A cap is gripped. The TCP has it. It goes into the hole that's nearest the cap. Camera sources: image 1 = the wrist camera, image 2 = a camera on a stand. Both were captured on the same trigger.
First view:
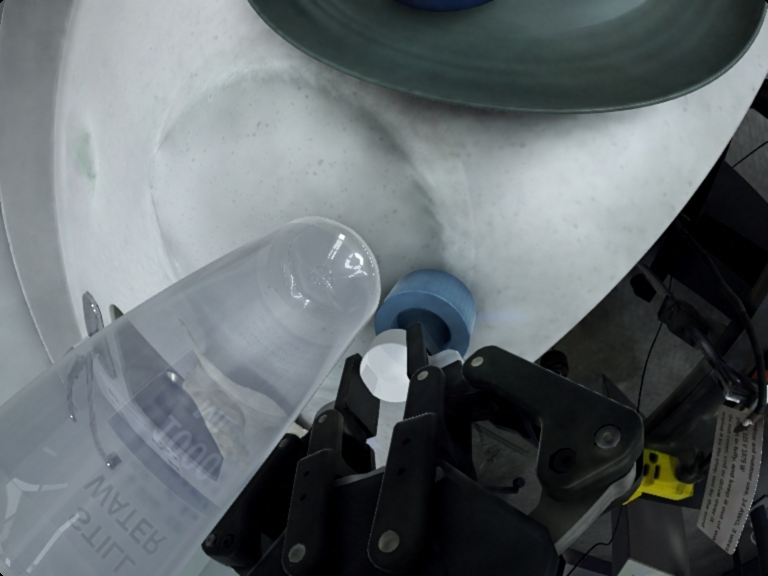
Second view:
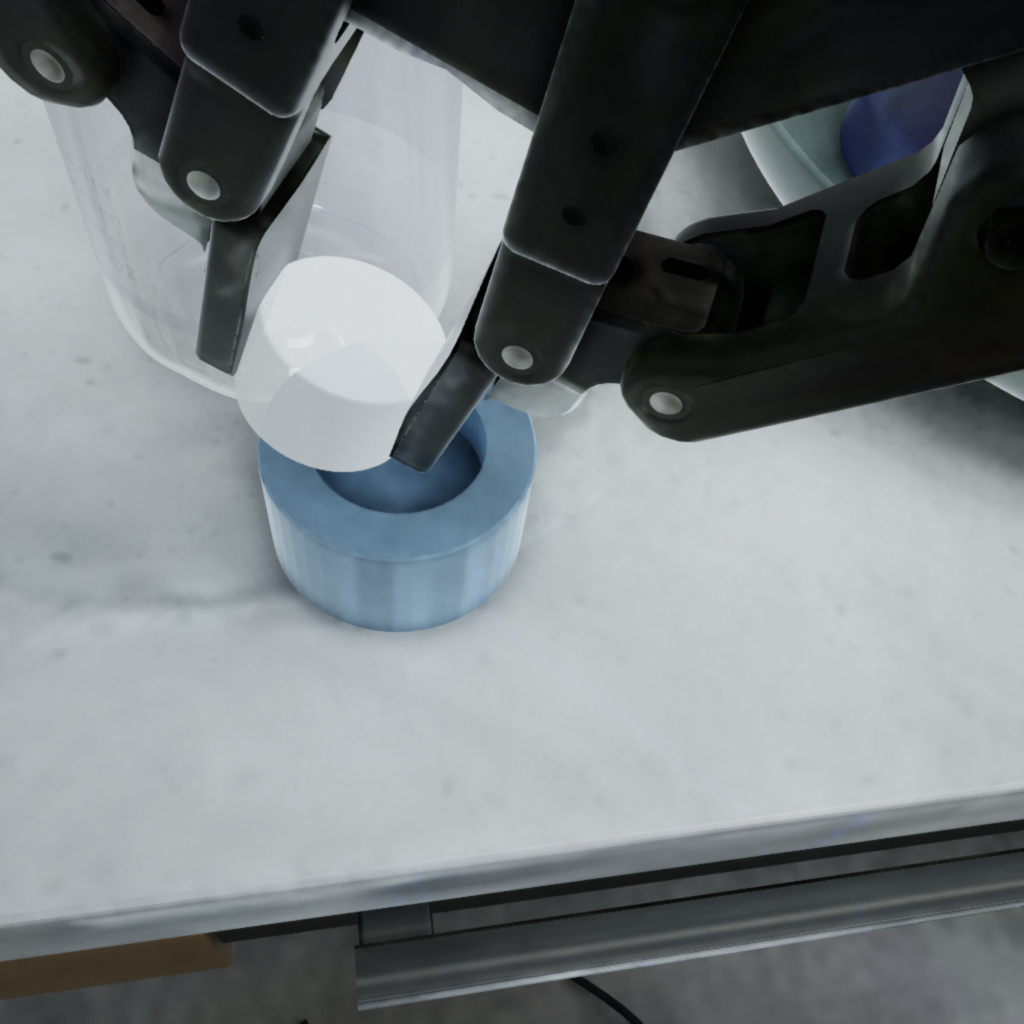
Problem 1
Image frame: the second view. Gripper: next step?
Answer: Swing the cap's rear end 19° left, pivoting on its leading end. Shift the cap 11.8 mm right and 2.1 mm to the near side. Then slide it straight in.
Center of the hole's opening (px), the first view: [420, 335]
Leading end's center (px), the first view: [397, 357]
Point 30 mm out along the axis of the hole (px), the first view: [401, 375]
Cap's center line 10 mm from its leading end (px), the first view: [395, 366]
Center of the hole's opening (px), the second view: [398, 439]
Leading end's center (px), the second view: [326, 397]
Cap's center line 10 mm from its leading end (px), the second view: [343, 358]
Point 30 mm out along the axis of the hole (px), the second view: [398, 316]
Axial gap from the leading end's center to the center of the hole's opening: 9.4 mm
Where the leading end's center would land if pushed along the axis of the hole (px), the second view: [329, 432]
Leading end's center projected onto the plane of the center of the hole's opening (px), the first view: [403, 346]

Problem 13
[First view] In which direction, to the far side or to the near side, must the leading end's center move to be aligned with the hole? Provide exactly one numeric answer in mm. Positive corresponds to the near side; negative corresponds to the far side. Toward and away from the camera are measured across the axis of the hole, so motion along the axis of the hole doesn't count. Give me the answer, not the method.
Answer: 10.9

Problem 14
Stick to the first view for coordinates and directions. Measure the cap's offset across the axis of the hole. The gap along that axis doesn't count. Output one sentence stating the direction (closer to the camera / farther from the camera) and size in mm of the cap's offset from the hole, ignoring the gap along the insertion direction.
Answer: The cap is 10.9 mm farther from the camera.

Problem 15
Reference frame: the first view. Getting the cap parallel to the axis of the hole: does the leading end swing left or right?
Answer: Right
